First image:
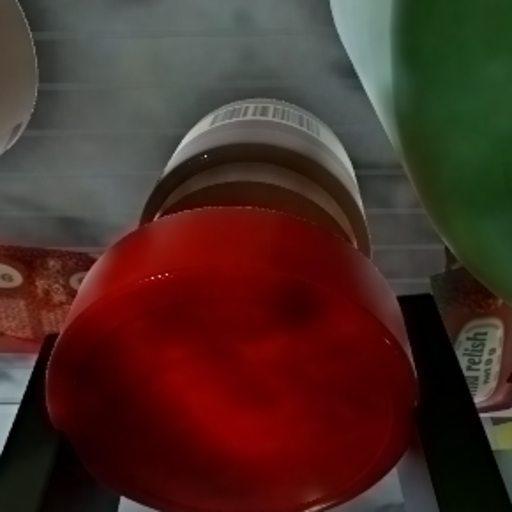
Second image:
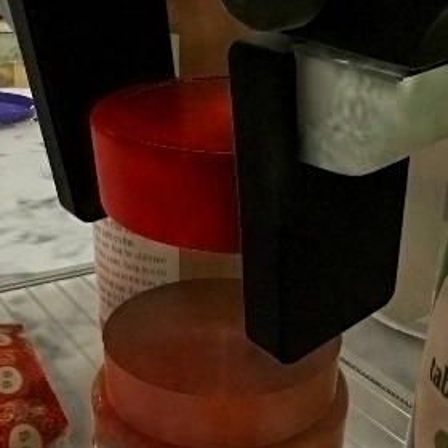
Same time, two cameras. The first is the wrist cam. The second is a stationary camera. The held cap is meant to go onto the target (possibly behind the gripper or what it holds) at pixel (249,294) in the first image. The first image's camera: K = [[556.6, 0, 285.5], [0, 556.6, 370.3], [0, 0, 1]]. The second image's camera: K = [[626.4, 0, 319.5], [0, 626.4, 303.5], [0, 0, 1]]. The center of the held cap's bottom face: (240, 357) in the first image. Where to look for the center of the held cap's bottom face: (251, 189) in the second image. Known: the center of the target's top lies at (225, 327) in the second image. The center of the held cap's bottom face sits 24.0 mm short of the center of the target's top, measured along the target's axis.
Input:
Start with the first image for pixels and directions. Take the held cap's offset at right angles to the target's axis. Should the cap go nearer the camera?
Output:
No
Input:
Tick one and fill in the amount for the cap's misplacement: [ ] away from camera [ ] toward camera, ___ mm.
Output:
Toward camera, 3.7 mm
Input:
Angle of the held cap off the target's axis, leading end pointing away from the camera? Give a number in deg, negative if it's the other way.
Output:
-5
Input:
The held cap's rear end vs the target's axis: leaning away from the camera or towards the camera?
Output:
Away
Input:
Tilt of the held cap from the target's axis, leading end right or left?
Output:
Left
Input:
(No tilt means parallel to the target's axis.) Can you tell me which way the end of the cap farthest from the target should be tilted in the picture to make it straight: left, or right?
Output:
Left
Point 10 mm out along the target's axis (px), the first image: (245, 325)
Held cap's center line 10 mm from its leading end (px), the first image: (236, 410)
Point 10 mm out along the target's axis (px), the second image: (227, 274)
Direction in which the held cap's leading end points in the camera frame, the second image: [-0.03, 0.85, 0.53]
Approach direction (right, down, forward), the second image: [-0.09, 0.88, 0.46]
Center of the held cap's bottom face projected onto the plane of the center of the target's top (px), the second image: (245, 324)
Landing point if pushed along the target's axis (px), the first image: (252, 275)
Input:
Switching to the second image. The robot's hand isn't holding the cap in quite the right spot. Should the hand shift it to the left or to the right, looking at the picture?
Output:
It should shift it to the left.
